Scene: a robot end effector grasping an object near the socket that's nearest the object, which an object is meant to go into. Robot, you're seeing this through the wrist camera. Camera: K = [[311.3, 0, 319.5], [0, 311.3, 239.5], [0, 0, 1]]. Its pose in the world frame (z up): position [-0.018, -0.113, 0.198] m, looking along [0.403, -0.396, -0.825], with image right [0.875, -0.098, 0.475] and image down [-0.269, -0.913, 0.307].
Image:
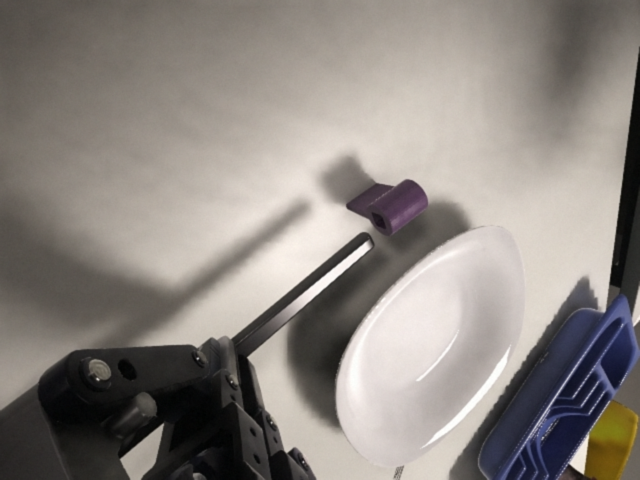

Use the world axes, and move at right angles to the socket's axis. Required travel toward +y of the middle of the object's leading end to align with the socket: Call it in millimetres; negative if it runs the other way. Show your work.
Move toward the bottom of the picture ≈ -4.7 mm, along [0.27, -0.76, 0.59]
Move away from the viewer ≈ 1.5 mm, along [0.20, -0.56, -0.81]
y: -4.7 × -0.76 + 1.5 × -0.56 = 2.7 mm
Answer: 2.7

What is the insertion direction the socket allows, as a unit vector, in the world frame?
[0.94, 0.34, 0.00]

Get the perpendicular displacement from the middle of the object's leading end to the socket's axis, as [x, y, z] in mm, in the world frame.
[-1.0, 2.8, -4.0]

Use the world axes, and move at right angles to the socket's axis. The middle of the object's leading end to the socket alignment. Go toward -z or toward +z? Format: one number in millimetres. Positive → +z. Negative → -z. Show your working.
Move toward the bottom of the picture ≈ -4.7 mm, along [0.27, -0.76, 0.59]
Move away from the viewer ≈ 1.5 mm, along [0.20, -0.56, -0.81]
z: -4.7 × 0.59 + 1.5 × -0.81 = -4.0 mm
Answer: -4.0

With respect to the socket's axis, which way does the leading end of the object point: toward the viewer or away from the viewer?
Toward

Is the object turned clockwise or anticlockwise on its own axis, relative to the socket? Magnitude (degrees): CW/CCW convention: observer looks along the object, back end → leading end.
Hard to tell from this view: somewhere between 22° clockwise and 6° anticlockwise. A closer look or another angle would help.

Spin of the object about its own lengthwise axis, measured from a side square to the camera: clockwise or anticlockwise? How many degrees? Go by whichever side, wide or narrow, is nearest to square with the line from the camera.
Unclear from this view: somewhere between 47° clockwise and 18° clockwise. I'd look again from closer, or from another side.

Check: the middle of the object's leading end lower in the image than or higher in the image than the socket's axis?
Lower

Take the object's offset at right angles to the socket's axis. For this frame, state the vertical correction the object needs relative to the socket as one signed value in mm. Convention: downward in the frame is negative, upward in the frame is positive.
+4.7 mm

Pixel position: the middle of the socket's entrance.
(378, 220)

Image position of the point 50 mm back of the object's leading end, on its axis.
(303, 293)

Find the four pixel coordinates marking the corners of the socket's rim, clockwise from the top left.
(370, 211), (382, 215), (387, 230), (375, 225)

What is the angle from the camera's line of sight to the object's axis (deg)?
71°

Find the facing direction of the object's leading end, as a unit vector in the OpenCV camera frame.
[0.76, -0.61, 0.21]

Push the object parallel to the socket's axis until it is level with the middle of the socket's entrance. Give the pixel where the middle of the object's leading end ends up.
(384, 226)

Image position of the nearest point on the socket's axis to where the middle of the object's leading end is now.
(364, 231)
